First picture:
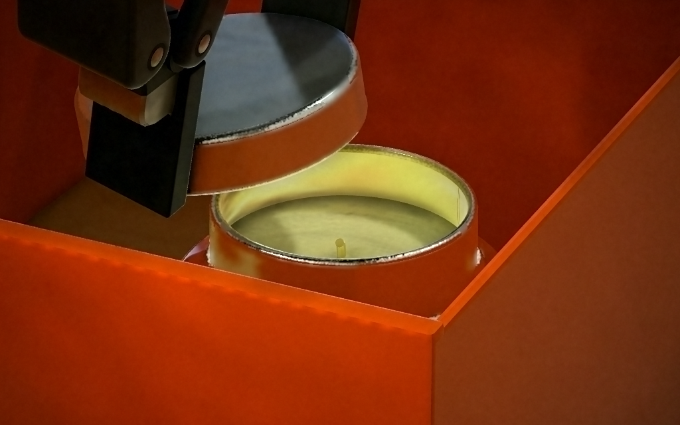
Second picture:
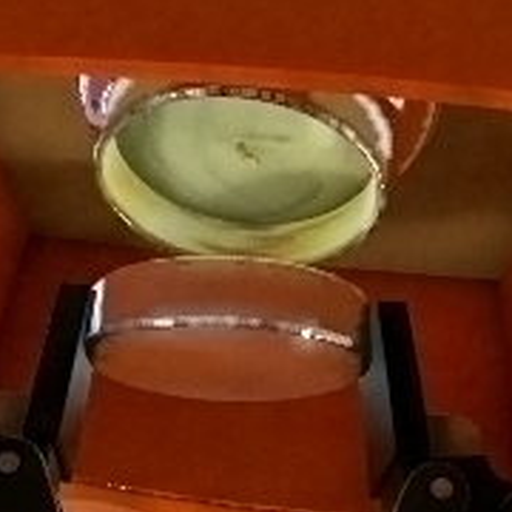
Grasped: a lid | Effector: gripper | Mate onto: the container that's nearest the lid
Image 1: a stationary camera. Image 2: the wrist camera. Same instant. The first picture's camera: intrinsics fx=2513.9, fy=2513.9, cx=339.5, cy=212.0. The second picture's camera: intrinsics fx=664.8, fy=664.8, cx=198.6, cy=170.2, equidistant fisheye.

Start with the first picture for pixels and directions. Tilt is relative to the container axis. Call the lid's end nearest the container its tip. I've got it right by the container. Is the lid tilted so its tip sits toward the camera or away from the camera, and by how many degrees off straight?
Tip away from the camera, 2°
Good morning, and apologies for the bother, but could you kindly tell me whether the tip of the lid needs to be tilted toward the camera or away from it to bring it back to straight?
Toward
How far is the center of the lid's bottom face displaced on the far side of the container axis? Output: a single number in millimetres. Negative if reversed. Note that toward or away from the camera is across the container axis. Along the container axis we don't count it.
14.4
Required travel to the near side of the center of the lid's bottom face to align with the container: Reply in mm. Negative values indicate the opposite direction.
14.4
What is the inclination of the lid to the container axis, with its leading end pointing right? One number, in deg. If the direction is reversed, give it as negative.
8
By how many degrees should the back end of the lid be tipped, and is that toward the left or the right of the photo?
8°, toward the right.
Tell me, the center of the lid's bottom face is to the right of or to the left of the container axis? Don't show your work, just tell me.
Left
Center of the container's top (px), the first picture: [343, 199]
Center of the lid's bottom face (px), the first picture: [225, 127]
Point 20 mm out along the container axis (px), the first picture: [344, 115]
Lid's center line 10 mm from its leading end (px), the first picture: [218, 86]
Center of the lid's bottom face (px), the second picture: [228, 313]
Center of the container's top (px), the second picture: [236, 197]
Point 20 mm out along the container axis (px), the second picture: [222, 286]
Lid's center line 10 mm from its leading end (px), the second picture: [226, 356]
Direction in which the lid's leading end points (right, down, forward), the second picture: [0.06, -0.85, 0.53]
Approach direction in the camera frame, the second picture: [0.16, -0.77, 0.61]
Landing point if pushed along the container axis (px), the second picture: [234, 272]
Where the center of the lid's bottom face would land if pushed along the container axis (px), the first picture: [226, 171]
